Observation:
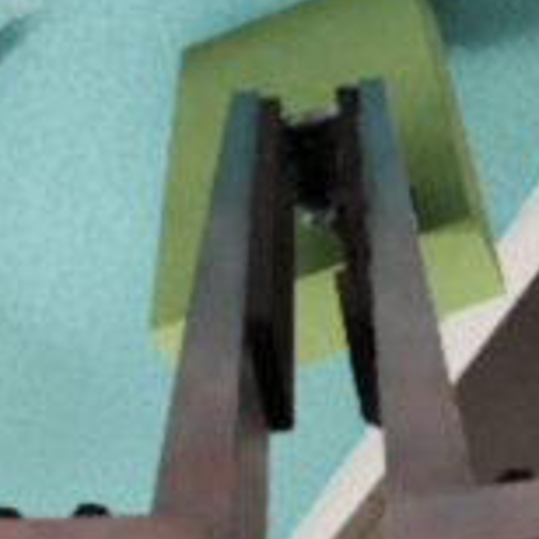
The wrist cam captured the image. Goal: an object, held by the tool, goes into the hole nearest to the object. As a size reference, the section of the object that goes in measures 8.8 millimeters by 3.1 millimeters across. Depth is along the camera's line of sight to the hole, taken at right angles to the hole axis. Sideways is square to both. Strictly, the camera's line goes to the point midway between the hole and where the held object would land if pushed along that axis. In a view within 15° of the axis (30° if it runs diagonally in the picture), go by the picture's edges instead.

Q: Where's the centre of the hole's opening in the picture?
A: (371, 218)
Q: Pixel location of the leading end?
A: (329, 217)
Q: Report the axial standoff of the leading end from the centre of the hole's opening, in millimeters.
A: 1 mm
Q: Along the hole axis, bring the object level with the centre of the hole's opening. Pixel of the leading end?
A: (333, 224)
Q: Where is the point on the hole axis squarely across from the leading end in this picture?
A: (368, 211)
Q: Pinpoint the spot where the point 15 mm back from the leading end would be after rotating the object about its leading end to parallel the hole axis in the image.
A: (287, 142)
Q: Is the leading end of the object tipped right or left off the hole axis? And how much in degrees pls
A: Left, 10°
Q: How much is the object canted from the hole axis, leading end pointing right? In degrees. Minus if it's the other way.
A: -10
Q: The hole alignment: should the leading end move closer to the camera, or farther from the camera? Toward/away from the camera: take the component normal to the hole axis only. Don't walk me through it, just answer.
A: Closer
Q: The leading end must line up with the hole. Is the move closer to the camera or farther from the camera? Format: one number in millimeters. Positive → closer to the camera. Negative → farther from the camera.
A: 3
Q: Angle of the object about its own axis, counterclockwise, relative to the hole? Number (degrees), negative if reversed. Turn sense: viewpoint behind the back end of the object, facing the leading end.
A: 4
